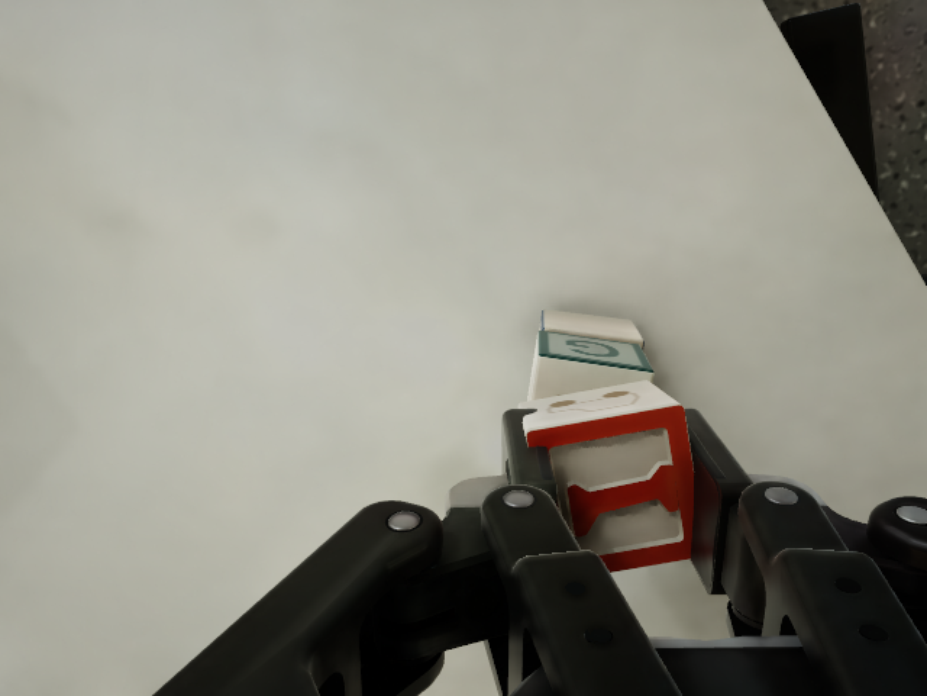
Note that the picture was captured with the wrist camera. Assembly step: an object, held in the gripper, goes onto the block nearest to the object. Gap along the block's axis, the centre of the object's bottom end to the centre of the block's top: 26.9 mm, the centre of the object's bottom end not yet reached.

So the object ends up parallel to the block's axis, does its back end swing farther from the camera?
Yes
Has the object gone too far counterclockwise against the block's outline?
Yes
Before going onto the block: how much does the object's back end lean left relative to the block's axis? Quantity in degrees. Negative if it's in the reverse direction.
-6
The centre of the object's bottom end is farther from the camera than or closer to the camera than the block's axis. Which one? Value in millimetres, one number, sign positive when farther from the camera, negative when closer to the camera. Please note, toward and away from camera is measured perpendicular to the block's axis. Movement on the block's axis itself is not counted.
0
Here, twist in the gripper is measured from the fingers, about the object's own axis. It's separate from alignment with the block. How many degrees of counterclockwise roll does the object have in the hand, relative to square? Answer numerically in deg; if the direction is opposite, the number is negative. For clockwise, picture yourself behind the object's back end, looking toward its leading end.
10
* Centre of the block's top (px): [587, 417]
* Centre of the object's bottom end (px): [593, 454]
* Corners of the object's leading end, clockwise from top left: [516, 402], [648, 378], [668, 506], [539, 529]
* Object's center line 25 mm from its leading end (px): [612, 487]
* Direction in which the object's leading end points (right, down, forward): [0.01, -0.12, 0.99]
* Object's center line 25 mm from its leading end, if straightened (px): [602, 501]
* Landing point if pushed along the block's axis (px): [586, 416]
